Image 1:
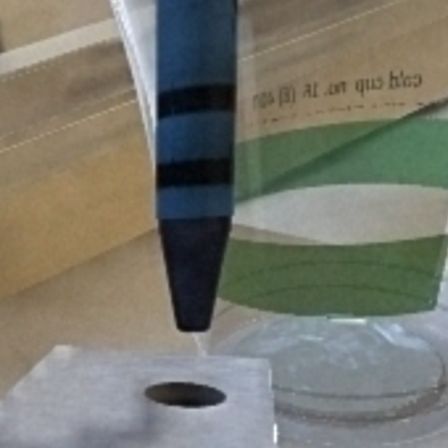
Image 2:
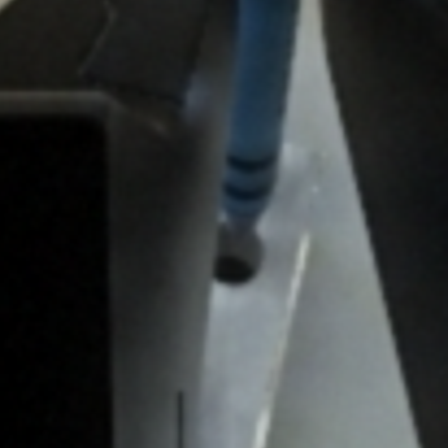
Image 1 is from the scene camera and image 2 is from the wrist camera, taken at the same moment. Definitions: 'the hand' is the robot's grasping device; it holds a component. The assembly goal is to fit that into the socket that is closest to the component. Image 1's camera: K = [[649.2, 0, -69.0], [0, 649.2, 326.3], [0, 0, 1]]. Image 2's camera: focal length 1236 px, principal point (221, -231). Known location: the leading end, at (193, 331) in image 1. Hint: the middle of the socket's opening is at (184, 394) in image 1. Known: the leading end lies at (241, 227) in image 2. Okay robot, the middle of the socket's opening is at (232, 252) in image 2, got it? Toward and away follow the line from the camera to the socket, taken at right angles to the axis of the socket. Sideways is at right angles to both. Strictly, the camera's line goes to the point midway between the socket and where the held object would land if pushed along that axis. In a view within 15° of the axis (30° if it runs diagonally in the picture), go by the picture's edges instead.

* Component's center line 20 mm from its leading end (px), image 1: (195, 146)
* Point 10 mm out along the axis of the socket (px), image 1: (187, 307)
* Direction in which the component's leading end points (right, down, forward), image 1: [0.05, 0.99, 0.15]
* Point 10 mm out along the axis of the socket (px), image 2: (236, 224)
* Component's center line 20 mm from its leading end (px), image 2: (248, 153)
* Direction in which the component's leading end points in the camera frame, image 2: [-0.03, 0.71, 0.70]
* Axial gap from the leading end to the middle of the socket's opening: 7.2 mm
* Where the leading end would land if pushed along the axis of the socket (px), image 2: (238, 247)
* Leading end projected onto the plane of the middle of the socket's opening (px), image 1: (190, 392)
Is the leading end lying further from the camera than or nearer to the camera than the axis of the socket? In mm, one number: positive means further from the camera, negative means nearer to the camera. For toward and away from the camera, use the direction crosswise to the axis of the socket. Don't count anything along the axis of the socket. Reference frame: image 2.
0.7
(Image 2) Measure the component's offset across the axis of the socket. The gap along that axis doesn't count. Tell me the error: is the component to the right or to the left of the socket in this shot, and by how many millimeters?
To the right, 0.7 millimeters
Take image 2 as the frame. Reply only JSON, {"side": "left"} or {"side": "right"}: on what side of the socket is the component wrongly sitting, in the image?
{"side": "right"}
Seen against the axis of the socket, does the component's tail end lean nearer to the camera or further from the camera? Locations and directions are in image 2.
Further
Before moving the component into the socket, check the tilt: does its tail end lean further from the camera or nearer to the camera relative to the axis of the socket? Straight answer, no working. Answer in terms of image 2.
Further
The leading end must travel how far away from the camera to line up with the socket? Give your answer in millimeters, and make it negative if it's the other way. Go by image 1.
-0.8
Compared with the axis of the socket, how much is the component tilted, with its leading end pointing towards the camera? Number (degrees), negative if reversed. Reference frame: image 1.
4
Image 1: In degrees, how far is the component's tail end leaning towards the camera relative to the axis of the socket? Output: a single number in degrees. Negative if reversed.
-4
